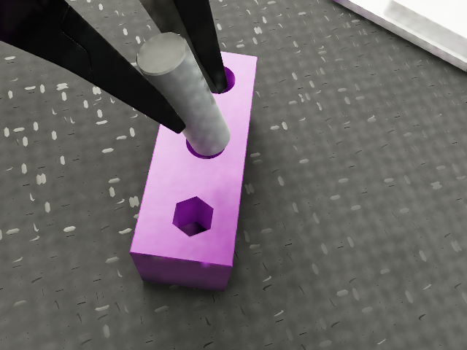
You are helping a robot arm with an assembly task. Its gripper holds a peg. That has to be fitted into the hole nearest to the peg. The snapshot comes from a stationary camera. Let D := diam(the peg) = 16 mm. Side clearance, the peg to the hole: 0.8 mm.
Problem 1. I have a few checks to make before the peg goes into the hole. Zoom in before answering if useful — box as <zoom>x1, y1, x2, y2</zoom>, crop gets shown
<zoom>100, 20, 330, 250</zoom>
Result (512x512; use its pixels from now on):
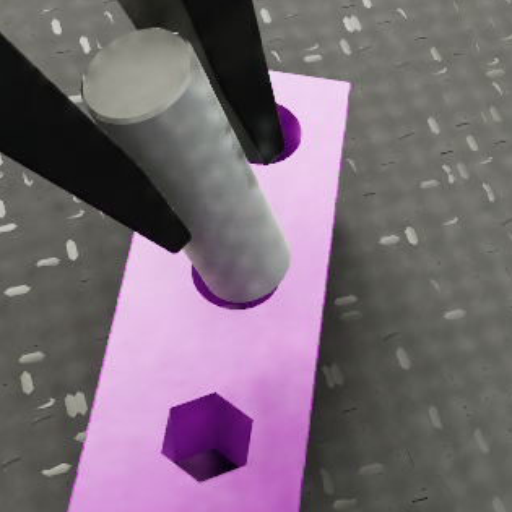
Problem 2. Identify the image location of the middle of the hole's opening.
(236, 270)
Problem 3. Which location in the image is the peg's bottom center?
(247, 263)
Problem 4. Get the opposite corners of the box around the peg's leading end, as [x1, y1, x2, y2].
[204, 225, 291, 303]
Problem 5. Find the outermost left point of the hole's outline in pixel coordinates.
(191, 267)
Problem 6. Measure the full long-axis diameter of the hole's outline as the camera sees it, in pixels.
90 px
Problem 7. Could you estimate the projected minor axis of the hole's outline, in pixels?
76 px
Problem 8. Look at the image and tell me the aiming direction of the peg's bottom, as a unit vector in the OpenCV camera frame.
[0.25, 0.43, 0.87]
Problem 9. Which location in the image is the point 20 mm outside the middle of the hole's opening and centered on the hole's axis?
(239, 212)
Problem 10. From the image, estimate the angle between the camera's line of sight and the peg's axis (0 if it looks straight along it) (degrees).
36°
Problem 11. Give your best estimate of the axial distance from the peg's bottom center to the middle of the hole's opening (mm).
18 mm
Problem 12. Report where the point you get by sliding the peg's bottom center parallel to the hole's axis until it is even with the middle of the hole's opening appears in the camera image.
(243, 311)
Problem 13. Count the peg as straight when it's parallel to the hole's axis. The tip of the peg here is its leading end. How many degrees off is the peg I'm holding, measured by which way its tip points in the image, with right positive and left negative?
19°
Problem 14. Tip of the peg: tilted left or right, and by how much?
Right by 19°
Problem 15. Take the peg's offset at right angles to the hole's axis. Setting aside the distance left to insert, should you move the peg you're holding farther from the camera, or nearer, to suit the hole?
Farther
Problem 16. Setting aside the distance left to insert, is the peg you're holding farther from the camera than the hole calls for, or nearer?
Nearer
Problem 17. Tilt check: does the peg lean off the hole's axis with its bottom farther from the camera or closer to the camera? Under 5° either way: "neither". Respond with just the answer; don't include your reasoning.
neither
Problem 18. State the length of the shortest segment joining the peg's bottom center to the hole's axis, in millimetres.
9 mm
